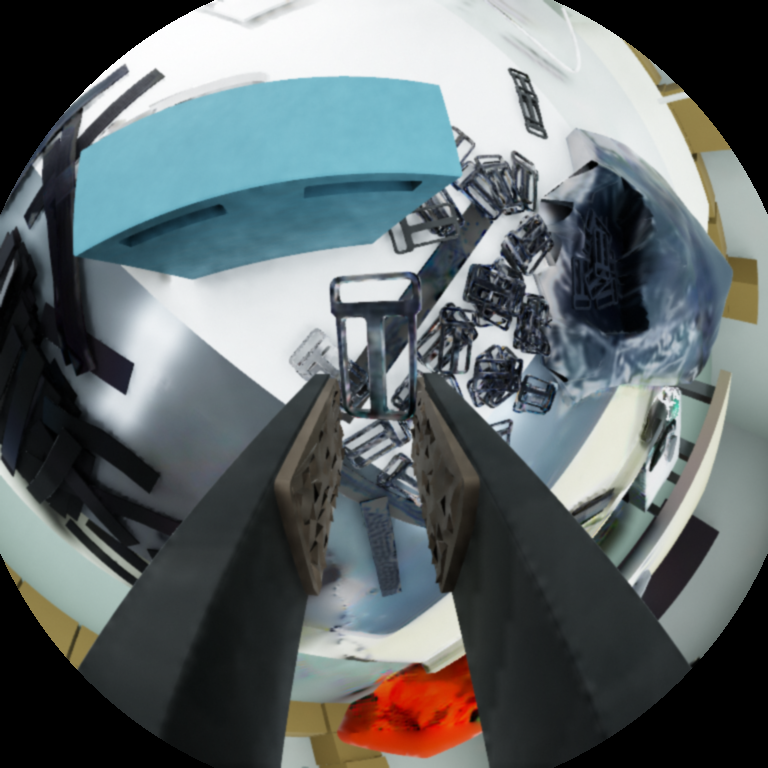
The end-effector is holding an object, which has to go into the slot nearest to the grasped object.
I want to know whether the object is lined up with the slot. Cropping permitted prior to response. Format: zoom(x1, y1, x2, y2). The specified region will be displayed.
zoom(200, 90, 580, 470)
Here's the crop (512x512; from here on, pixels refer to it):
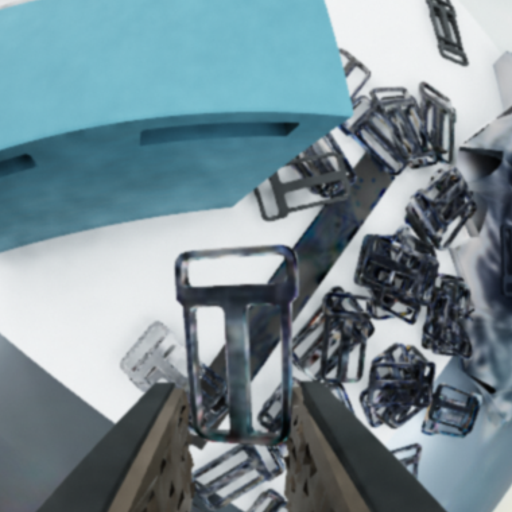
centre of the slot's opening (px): [220, 130]
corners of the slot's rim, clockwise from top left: [140, 130], [301, 122], [286, 136], [139, 146]
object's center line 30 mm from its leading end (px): [241, 413]
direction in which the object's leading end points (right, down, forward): [-0.04, -0.95, -0.29]
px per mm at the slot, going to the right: 6.0
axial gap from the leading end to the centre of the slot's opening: 20.5 mm
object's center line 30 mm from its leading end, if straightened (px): [257, 411]
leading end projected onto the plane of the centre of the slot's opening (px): [216, 137]
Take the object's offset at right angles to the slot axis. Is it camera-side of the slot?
No.
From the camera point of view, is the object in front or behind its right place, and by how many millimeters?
Behind, 3.2 mm
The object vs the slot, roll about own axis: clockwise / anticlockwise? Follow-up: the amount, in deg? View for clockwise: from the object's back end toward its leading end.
anticlockwise, 31°
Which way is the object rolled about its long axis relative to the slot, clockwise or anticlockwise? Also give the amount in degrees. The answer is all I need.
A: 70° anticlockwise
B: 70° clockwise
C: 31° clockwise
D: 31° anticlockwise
D
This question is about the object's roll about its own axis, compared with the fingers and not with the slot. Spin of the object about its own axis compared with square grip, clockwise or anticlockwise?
anticlockwise
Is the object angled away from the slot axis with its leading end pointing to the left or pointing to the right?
right
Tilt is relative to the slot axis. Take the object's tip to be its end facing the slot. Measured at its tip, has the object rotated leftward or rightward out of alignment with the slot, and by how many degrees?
Rightward, 6°
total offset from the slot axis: 3.3 mm
